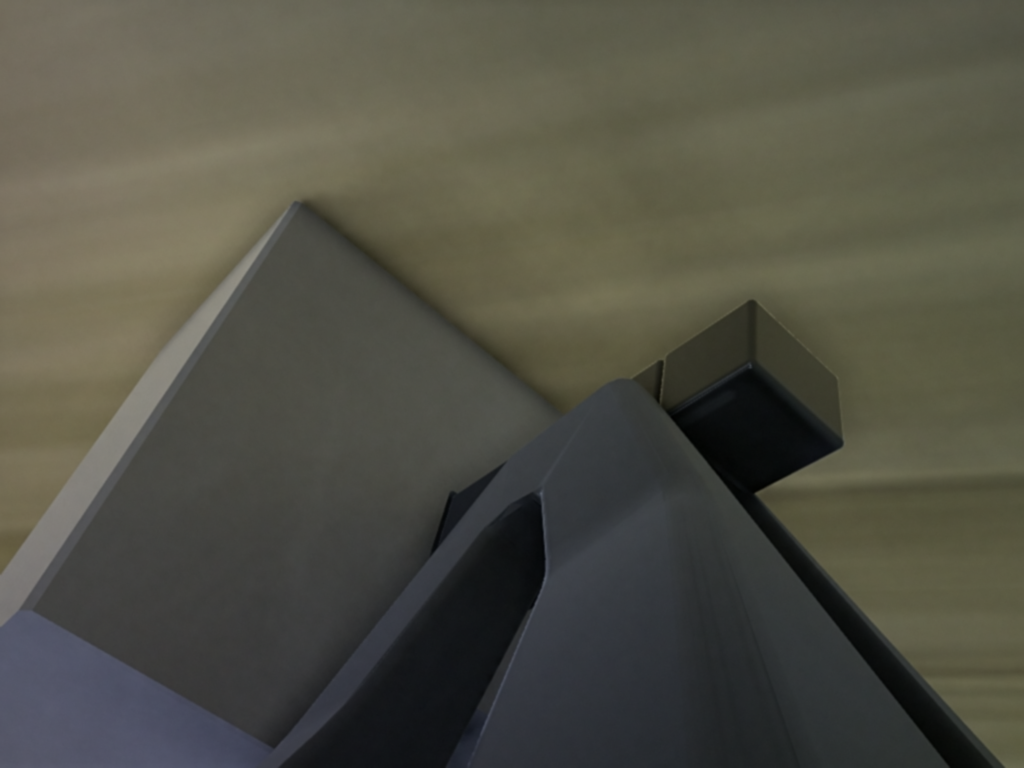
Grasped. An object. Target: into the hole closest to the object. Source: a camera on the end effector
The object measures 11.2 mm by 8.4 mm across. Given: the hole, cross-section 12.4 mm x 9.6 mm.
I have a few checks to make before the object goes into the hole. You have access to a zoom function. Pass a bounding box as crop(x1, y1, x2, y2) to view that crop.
crop(190, 168, 790, 768)
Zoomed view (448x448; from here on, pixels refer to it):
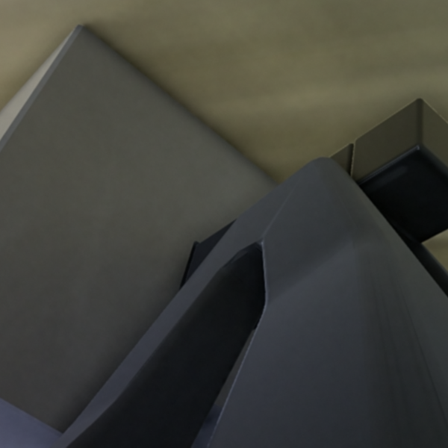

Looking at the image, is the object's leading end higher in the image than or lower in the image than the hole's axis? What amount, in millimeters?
Lower, 0.1 mm

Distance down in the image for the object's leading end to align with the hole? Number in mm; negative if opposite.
-0.1

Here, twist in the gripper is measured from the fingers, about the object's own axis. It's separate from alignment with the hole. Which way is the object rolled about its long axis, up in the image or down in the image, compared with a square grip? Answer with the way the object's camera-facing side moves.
Down

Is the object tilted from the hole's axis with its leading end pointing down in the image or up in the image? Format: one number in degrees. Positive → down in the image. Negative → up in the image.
0

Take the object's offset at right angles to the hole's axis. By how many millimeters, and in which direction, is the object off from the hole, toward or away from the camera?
2.7 mm toward the camera

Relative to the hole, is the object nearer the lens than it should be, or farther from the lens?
Nearer

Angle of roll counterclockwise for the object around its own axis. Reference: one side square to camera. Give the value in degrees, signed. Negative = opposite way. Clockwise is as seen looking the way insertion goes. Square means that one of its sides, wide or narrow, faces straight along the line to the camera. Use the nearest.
+34
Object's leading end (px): (219, 289)
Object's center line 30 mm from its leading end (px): (391, 188)
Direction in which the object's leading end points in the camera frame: [-0.65, 0.48, 0.59]
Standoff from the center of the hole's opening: 2.3 mm
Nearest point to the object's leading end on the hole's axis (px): (230, 282)
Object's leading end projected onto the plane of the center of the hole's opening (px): (209, 296)
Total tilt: 0 degrees
